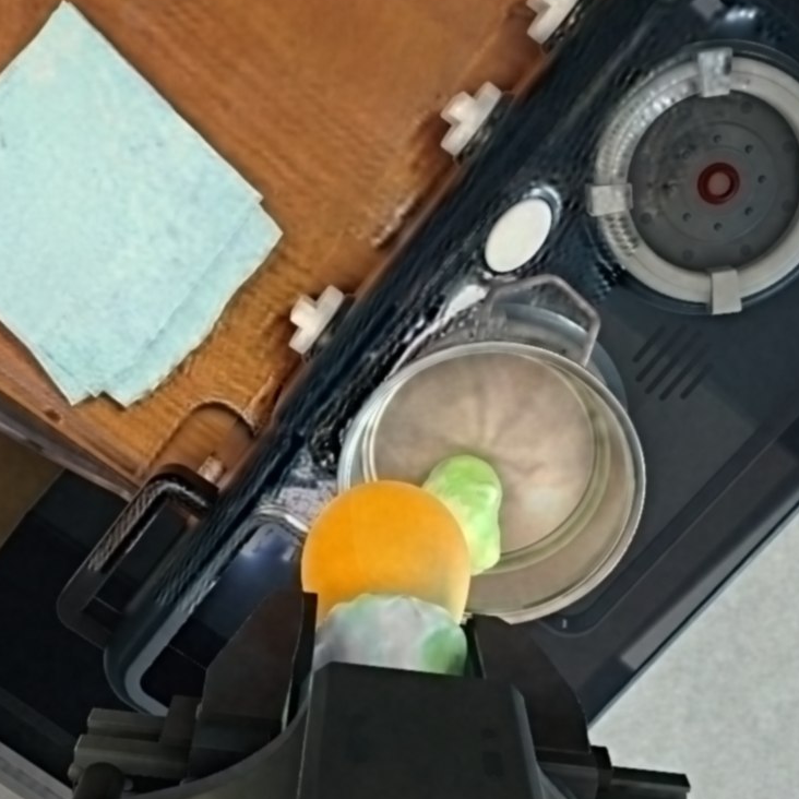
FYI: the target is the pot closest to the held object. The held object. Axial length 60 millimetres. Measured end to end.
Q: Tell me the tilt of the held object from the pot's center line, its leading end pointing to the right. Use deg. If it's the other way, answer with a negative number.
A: -1
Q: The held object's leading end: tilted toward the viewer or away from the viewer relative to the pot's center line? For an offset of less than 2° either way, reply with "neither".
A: neither
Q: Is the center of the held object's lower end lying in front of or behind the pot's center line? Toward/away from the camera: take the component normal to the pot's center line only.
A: In front
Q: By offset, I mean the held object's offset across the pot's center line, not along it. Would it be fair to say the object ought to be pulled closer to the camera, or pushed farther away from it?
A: pushed
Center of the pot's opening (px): [491, 490]
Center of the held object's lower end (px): [385, 548]
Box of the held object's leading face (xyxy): [309, 478, 462, 615]
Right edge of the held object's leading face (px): [461, 541]
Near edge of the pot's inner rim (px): [481, 349]
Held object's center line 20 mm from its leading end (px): [385, 591]
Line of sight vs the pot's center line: 24°
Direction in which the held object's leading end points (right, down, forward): [-0.01, -0.29, 0.96]
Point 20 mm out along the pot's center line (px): [496, 517]
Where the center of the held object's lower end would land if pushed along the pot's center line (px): [391, 431]
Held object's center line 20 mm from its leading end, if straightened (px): [383, 590]
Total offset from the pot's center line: 37.9 mm
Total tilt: 1°
